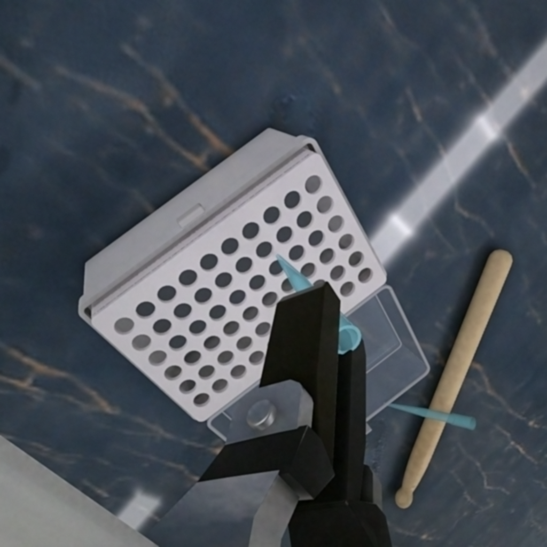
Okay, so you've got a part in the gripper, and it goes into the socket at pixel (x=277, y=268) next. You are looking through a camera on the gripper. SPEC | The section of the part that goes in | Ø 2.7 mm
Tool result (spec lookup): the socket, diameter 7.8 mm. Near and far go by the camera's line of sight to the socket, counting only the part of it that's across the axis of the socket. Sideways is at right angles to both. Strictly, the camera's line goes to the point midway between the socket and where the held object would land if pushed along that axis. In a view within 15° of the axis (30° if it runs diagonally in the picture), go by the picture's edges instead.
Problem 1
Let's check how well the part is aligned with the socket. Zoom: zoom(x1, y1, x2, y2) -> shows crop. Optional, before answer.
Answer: zoom(230, 210, 330, 310)
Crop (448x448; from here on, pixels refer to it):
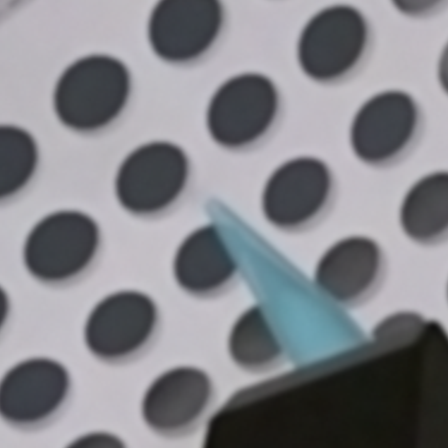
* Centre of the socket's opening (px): [212, 262]
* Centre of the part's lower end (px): [212, 205]
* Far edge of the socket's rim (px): [236, 287]
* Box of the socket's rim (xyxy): [174, 224, 250, 299]
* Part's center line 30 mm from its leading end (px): [318, 333]
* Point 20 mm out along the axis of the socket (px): [291, 350]
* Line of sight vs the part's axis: 26 deg
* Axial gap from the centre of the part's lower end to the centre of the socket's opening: 1 mm
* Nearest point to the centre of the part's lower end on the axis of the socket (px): [217, 268]
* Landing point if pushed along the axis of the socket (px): [206, 199]

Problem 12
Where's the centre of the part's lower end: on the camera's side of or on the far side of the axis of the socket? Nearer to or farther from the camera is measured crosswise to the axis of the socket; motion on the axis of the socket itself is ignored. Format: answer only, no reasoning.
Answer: Camera's side

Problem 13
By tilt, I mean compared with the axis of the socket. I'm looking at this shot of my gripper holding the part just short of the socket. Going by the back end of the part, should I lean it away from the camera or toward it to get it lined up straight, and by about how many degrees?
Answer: Away from the camera, 3°

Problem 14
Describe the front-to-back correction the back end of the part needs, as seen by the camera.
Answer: Leaning away from the camera

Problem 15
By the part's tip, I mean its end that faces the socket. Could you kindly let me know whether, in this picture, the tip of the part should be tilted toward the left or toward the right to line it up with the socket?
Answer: The tip should be tilted toward the left.

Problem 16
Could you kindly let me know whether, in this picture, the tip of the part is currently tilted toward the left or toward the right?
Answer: The tip is tilted toward the right.
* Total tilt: 4 deg
